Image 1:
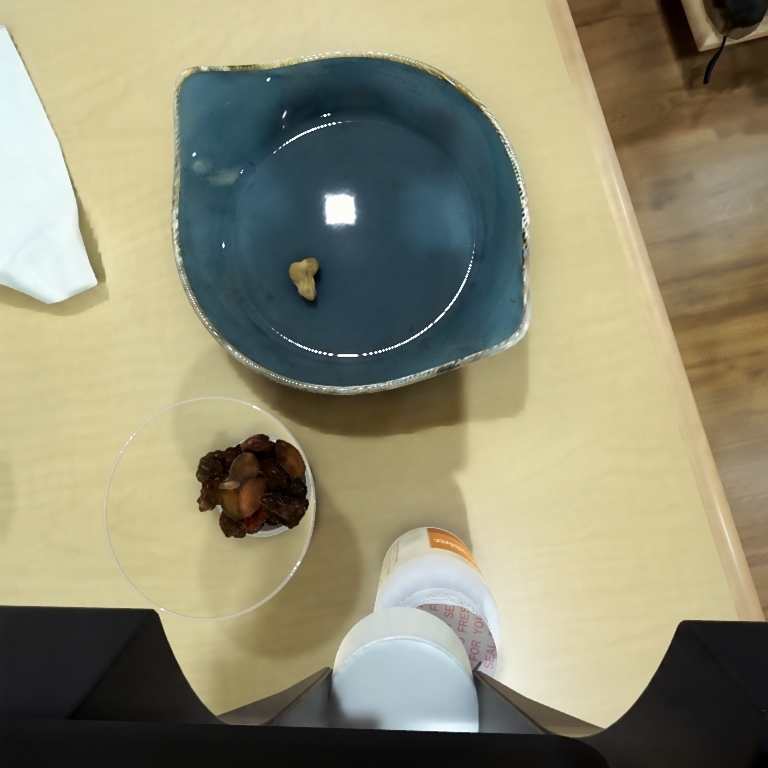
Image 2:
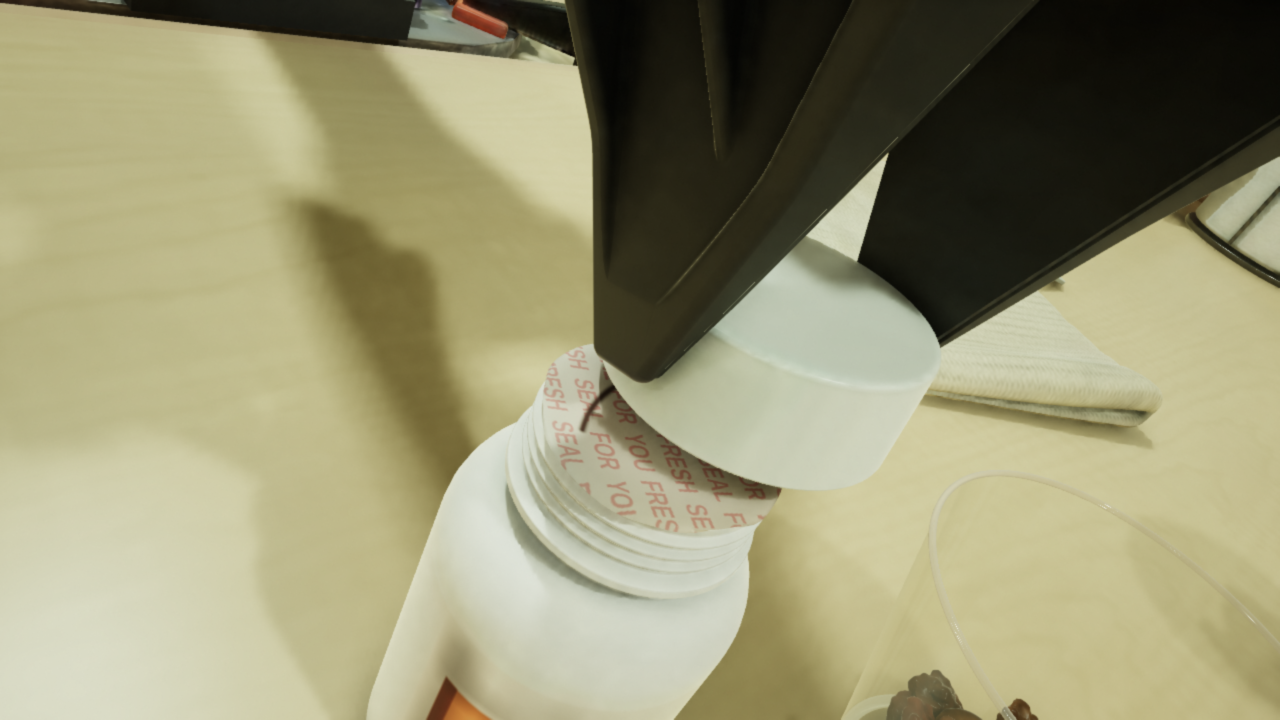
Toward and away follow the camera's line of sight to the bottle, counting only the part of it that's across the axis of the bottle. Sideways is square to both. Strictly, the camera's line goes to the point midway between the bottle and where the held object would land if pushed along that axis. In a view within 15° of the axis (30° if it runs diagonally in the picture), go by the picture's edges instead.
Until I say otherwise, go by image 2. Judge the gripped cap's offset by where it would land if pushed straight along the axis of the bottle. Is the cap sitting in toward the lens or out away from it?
out
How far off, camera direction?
12 mm too far from the camera.
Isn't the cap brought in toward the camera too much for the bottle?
No
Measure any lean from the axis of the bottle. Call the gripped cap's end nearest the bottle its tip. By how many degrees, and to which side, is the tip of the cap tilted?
5° to the right
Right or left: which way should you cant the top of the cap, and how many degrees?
Right, 5 degrees
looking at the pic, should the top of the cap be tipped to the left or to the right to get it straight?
right
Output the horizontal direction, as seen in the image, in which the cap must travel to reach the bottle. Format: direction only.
left
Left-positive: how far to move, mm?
6 mm
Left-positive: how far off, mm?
-6 mm
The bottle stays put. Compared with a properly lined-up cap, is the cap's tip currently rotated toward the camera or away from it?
The tip is rotated 2° toward the camera.
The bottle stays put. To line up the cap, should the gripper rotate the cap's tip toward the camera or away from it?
Rotate the tip 2° away from the camera.
